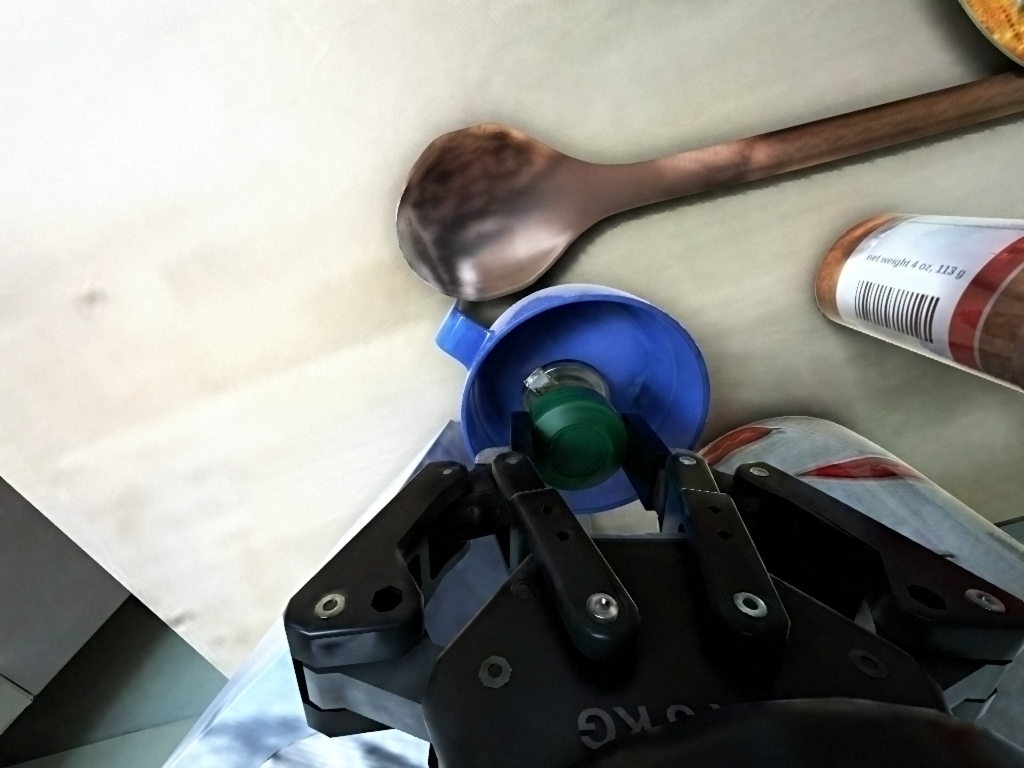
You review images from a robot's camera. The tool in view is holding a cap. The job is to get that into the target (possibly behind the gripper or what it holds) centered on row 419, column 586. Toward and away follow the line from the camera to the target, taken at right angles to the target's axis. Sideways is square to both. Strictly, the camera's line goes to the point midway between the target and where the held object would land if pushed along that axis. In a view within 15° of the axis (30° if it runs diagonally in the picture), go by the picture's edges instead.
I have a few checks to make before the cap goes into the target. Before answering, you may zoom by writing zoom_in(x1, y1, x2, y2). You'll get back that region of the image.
zoom_in(280, 140, 760, 620)
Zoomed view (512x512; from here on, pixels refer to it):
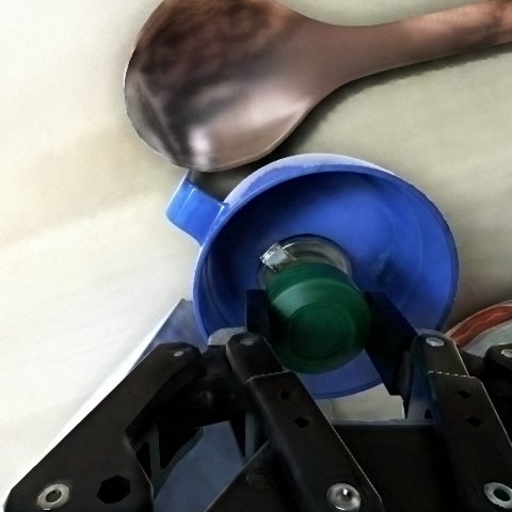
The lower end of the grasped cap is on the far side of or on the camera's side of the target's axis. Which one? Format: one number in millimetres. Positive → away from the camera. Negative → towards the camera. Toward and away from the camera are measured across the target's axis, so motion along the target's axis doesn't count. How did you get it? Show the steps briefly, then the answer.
Leading end at [309, 308], target at [326, 297]
Gap along the axis ≈ 2.8 mm
Pushed straight in, it lands at [308, 304]
Its miss has a component of 0.4 px away from the camera
Scale that way ≈ 2.11 px/mm
Offset = 0.4 / 2.11 = 0.2 mm
Answer: 0.2
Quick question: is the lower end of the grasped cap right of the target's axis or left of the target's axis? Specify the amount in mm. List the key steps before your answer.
Leading end at [309, 308], target at [326, 297]
Gap along the axis ≈ 2.8 mm
Pushed straight in, it lands at [308, 304]
Its miss has a component of 19.1 px left
Scale that way ≈ 2.48 px/mm
Offset = 19.1 / 2.48 = 7.7 mm
Answer: 7.7 mm left
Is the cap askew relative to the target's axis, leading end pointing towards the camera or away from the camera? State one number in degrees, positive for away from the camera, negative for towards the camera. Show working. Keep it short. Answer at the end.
Leading end at [309, 308]
10 mm back along its center line: [314, 320]
If it were straight, that would be at [314, 321]
The difference has a component of 0.8 px towards the camera
At about 2.21 px/mm, that's 0.8 / 2.21 = 0.4 mm
Its back end leans asin(0.4 / 10) = 2° that way, so its leading end points away from the camera
Answer: 2
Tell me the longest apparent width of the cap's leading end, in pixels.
101
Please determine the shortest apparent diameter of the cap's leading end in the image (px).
87
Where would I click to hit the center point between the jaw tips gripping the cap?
[311, 311]
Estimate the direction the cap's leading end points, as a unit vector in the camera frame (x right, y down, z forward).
[-0.03, -0.38, 0.92]
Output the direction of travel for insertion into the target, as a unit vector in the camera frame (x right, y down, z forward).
[-0.04, -0.42, 0.91]
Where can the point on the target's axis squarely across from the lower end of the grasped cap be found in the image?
[328, 301]
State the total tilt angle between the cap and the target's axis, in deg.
2
